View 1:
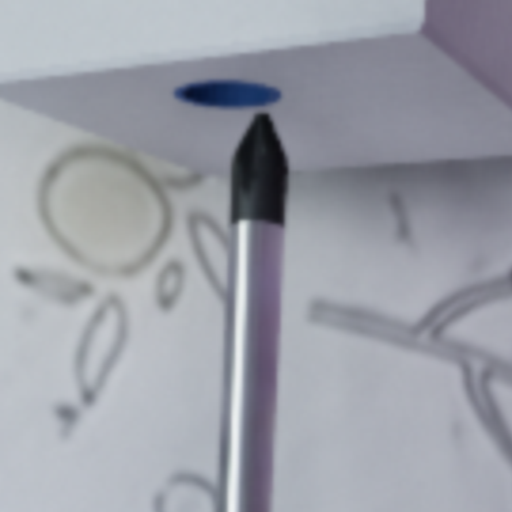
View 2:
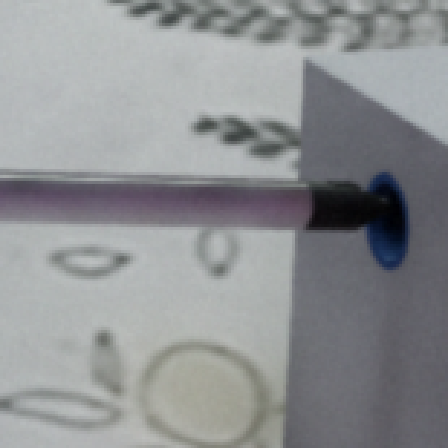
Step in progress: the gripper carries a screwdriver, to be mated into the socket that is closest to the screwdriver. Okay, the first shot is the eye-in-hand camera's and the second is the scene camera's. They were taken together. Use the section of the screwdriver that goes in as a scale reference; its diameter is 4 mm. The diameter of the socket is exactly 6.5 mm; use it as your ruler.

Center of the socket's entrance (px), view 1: (227, 95)
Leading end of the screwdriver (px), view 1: (262, 115)
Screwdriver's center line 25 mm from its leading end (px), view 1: (244, 477)
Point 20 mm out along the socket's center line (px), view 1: (218, 377)
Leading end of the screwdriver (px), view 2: (386, 207)
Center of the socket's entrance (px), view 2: (386, 221)
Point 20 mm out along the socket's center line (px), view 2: (157, 241)
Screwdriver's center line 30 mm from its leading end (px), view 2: (44, 198)
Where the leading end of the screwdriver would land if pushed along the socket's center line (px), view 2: (411, 205)
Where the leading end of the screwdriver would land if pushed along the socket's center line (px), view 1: (263, 80)

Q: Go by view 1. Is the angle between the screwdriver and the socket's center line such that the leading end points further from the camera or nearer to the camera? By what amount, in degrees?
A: Further, 7.2 deg

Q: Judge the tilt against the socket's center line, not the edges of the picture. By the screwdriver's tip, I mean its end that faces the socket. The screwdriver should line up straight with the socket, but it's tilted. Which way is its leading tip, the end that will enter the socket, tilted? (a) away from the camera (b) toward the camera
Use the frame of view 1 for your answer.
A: a

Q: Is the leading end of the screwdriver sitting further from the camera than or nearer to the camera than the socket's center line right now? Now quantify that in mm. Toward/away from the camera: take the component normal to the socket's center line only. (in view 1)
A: Nearer, 4.2 mm

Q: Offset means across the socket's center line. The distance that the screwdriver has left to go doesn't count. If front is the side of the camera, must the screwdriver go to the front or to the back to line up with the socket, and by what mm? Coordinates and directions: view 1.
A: To the back, 4.2 mm.

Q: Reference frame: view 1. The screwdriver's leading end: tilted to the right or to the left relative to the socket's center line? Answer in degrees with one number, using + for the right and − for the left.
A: +0.9
